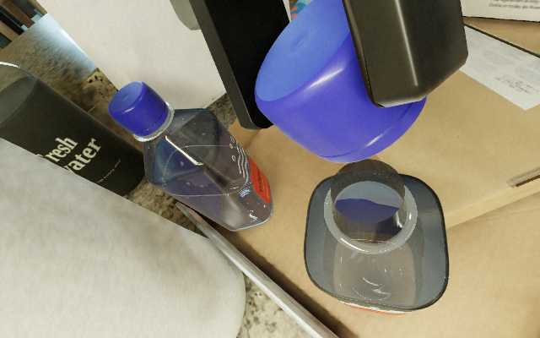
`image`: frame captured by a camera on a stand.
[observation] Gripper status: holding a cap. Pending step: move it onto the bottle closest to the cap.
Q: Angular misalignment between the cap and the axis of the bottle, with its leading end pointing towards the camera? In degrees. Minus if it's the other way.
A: 3
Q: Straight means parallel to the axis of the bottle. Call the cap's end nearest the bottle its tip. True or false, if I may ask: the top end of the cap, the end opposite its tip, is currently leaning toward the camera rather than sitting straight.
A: False
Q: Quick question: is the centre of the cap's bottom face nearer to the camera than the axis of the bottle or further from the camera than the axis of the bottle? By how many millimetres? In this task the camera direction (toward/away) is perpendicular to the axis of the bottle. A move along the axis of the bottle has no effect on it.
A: further, 5.9 mm
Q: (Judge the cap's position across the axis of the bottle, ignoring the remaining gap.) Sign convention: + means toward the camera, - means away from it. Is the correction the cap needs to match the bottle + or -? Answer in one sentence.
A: The correction is +.
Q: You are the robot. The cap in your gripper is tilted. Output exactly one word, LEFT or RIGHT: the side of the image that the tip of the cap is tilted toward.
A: RIGHT
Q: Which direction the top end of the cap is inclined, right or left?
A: It is inclined to the left.
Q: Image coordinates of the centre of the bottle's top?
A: (365, 189)
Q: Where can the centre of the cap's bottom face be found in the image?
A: (361, 109)
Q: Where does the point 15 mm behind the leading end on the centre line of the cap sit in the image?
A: (322, 67)
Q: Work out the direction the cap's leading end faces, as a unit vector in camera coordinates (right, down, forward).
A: [0.72, 0.43, 0.55]
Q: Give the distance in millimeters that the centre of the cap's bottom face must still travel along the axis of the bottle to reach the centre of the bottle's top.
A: 32.0 mm
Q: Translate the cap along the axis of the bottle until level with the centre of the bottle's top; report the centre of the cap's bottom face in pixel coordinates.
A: (366, 172)
